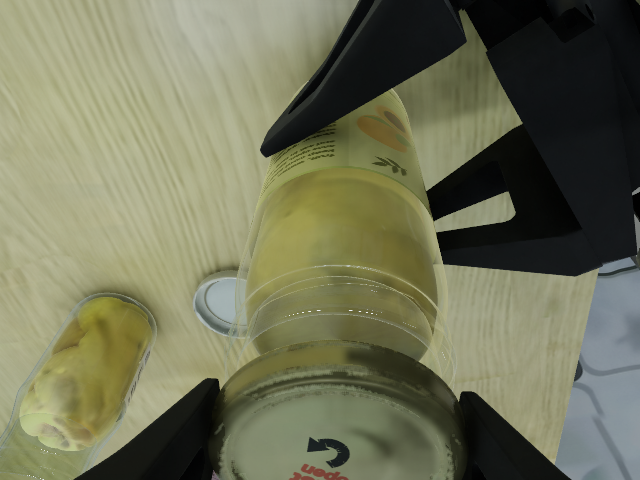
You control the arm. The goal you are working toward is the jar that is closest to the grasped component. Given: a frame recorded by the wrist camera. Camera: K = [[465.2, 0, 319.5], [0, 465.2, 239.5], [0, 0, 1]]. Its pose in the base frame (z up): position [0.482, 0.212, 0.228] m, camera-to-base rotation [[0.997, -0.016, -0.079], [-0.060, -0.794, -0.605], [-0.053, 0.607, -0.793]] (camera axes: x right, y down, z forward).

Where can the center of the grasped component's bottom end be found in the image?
[336, 432]
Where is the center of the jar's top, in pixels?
[338, 388]
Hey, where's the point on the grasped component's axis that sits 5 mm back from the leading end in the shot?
[336, 451]
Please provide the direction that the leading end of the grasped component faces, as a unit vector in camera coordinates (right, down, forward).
[0.05, -0.50, 0.86]
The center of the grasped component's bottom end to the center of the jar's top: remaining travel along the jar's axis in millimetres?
4.3 mm
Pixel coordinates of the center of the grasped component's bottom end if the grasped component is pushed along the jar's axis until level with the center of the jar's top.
[337, 414]
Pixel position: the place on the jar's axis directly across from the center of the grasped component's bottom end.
[337, 406]
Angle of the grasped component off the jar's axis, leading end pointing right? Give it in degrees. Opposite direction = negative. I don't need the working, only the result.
0
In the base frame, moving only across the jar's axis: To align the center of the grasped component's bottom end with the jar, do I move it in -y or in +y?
+y
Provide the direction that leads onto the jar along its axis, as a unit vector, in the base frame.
[0.00, 0.00, -1.00]
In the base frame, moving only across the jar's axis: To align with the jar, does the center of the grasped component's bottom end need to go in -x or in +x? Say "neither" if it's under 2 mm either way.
neither
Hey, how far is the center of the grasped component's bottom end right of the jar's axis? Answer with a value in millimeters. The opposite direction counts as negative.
0.0
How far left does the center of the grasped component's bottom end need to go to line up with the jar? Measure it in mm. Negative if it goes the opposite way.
0.0
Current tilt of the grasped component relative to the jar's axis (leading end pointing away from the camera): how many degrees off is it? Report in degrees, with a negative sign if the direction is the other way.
+7
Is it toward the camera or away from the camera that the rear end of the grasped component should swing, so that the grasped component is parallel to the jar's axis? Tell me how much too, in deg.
away, 7°
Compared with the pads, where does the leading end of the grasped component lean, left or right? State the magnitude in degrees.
0°
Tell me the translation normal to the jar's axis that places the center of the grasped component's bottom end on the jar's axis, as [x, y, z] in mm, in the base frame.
[0.6, 10.0, 0.0]
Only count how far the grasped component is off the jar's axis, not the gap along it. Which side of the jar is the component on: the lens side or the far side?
the far side
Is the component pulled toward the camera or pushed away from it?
pushed
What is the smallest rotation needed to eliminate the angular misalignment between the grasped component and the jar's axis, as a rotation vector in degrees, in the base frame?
[7, -1, 0]
